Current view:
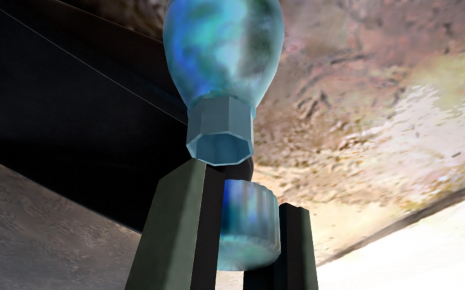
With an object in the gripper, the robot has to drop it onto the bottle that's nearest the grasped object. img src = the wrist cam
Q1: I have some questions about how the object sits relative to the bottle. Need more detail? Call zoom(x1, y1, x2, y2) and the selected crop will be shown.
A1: zoom(110, 40, 340, 270)
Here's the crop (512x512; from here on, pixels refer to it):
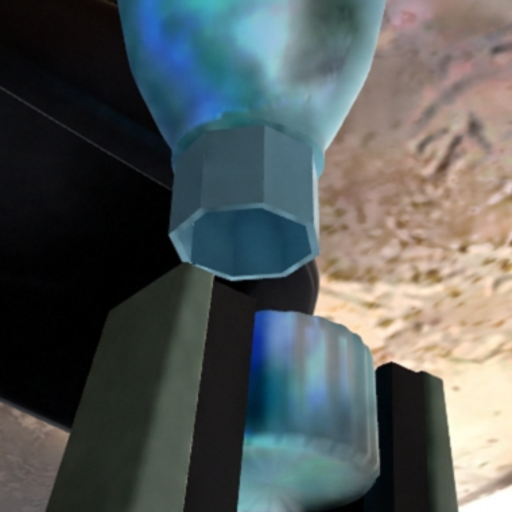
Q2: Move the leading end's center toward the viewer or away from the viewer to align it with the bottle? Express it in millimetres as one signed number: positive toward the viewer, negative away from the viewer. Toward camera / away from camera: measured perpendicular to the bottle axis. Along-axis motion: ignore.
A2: 1
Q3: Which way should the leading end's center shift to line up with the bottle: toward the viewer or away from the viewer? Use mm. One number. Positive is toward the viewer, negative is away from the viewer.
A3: 1
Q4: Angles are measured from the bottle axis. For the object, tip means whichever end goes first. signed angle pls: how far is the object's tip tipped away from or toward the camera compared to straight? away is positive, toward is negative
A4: +6°
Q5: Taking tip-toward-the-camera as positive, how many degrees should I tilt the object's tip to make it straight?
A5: 6 degrees
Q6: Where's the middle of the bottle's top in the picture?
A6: [245, 244]
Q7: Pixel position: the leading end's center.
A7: [273, 361]
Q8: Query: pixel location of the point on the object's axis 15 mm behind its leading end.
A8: [271, 451]
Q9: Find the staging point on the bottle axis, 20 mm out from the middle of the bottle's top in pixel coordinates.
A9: [242, 352]
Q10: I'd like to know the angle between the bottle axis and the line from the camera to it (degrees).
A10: 59°
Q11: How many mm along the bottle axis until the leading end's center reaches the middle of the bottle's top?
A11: 21 mm
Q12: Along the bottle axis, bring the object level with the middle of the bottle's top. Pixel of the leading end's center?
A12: [274, 249]
